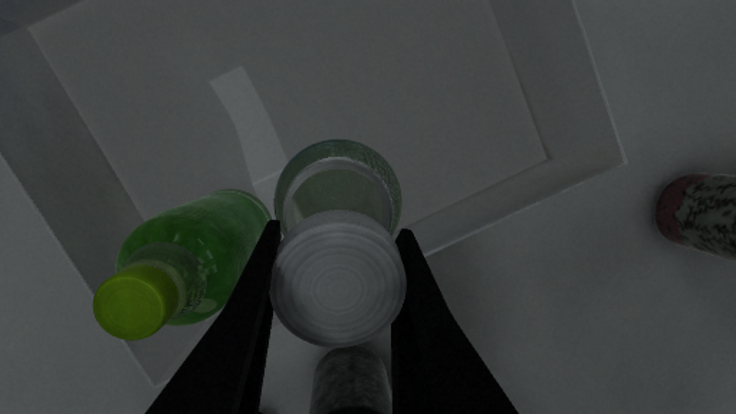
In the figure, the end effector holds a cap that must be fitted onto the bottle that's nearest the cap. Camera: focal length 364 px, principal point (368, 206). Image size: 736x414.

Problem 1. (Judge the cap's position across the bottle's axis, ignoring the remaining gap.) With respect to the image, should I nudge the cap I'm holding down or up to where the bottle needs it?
up
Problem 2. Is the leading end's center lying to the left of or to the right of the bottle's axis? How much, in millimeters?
0.2 mm left
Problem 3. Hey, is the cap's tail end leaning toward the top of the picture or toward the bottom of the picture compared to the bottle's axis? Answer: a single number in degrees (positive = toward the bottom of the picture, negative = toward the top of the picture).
7.3
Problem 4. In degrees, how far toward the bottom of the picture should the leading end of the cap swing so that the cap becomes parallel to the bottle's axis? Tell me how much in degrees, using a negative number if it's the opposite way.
7.3
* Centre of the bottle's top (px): (338, 220)
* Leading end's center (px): (338, 270)
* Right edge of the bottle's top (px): (390, 220)
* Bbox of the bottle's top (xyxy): [286, 169, 389, 270]
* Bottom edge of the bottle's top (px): (339, 270)
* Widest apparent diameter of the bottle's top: 104 px
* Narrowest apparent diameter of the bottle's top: 101 px
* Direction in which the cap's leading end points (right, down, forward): [-0.09, -0.29, 0.95]
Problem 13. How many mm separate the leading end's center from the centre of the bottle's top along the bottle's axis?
Unclear from nearly end-on: probably 0 to 11 mm. A look from the side would settle it.
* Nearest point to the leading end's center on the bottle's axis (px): (338, 226)
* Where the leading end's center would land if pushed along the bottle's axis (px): (338, 262)
